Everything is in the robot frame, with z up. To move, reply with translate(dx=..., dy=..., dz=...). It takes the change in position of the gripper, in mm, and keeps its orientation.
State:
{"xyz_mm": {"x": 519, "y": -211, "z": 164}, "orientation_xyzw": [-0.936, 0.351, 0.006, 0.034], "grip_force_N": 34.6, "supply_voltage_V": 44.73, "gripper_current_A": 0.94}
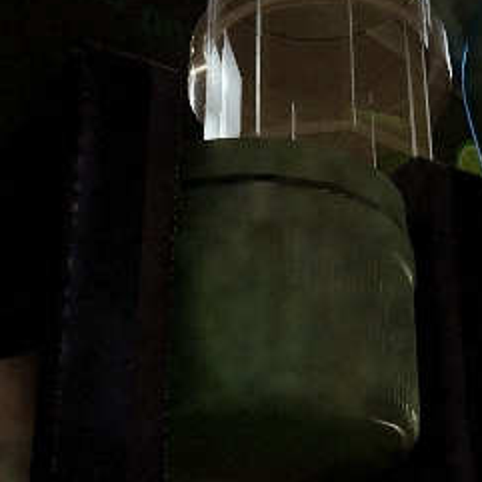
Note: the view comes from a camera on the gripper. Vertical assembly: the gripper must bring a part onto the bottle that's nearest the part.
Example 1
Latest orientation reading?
[-0.936, 0.351, 0.006, 0.034]
